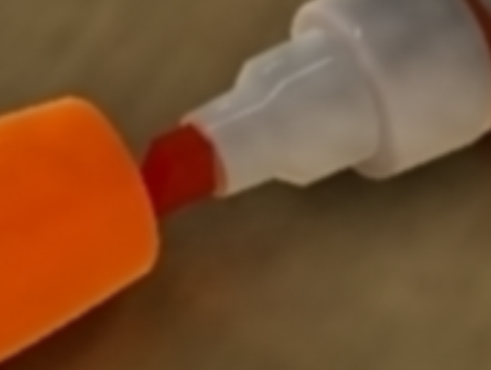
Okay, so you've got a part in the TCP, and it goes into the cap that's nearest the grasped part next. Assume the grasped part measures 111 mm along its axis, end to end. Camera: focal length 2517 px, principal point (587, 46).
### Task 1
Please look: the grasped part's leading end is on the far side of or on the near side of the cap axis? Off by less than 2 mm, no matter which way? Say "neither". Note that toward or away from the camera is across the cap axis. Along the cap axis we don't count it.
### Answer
Far side
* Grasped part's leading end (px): (139, 195)
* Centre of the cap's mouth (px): (109, 183)
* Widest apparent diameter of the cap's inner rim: 164 px
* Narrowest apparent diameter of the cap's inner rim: 53 px
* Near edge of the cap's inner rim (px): (134, 172)
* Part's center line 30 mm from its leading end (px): (446, 52)
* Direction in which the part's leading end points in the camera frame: [-0.79, 0.38, -0.48]
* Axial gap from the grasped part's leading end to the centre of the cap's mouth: 2.6 mm
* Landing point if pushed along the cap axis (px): (110, 208)
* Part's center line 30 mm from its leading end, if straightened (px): (446, 55)
